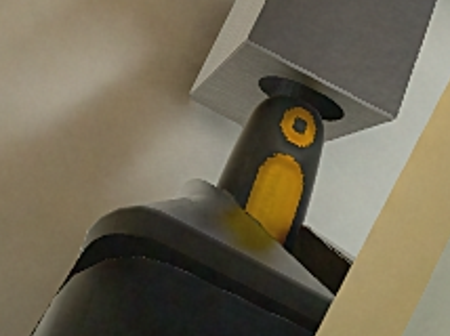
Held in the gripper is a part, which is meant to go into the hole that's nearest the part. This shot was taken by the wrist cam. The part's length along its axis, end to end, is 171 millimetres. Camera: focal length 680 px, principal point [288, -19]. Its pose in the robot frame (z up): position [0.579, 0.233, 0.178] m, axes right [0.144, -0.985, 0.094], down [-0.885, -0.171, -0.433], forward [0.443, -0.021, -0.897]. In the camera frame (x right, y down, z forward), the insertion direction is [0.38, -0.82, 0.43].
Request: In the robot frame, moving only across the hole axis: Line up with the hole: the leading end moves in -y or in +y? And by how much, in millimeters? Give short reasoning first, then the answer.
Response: Move right ≈ 0.6 mm, along [-0.24, -0.97, -0.01]
Move away from the camera ≈ -0.4 mm, along [0.00, 0.01, -1.00]
y: 0.6 × -0.97 + -0.4 × 0.01 = -0.6 mm
Final answer: -y, 0.6 mm

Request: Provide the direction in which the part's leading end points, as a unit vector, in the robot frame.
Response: [0.96, -0.19, -0.21]

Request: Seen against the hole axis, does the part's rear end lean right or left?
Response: Right

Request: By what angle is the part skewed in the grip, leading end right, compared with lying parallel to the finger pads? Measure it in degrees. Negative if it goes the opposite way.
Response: 0

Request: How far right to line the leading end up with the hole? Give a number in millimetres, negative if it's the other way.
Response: +0.6

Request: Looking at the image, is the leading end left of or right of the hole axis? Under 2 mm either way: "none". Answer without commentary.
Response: none

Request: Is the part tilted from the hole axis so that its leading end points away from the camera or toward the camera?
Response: Away

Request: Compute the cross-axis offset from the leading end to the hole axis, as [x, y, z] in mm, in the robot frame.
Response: [-0.2, -0.6, 0.4]

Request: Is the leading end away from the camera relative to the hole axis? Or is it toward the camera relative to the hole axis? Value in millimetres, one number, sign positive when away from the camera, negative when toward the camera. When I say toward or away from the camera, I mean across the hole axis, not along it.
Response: +0.4

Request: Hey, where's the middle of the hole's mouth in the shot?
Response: [300, 99]

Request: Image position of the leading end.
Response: [293, 107]

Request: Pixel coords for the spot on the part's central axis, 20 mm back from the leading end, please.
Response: [261, 198]

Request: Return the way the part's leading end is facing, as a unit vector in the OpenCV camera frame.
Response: [0.30, -0.72, 0.62]

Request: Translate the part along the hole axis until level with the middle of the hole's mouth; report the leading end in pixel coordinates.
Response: [297, 98]
